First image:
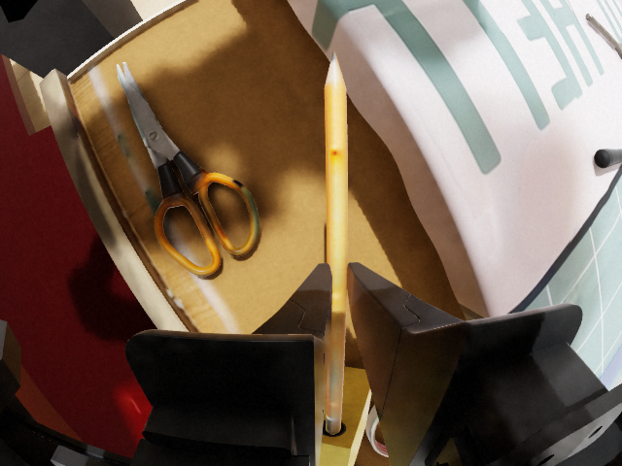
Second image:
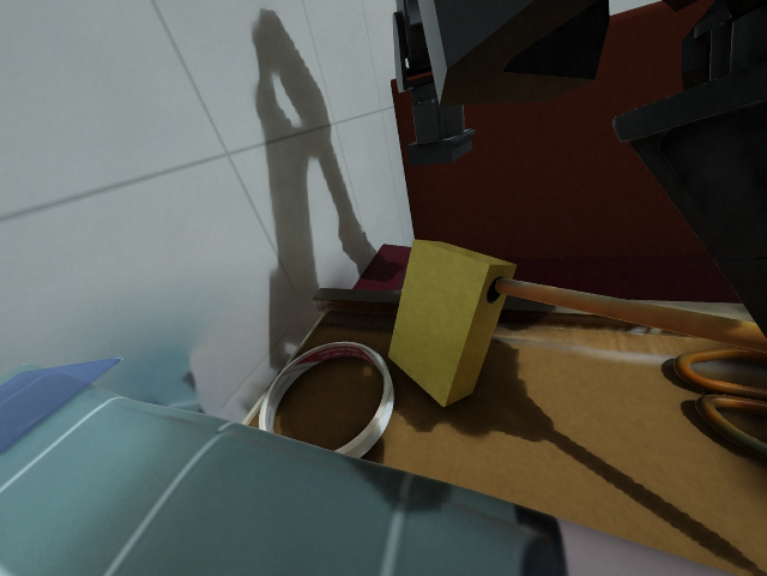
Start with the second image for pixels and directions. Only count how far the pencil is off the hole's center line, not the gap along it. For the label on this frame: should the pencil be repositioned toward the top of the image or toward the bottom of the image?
Bottom
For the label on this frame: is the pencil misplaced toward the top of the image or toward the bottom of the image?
Top
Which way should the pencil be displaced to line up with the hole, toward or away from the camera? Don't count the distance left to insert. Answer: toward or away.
away
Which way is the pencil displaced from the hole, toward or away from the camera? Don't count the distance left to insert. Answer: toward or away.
toward
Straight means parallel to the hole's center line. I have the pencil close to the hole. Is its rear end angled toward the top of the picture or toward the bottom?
Top
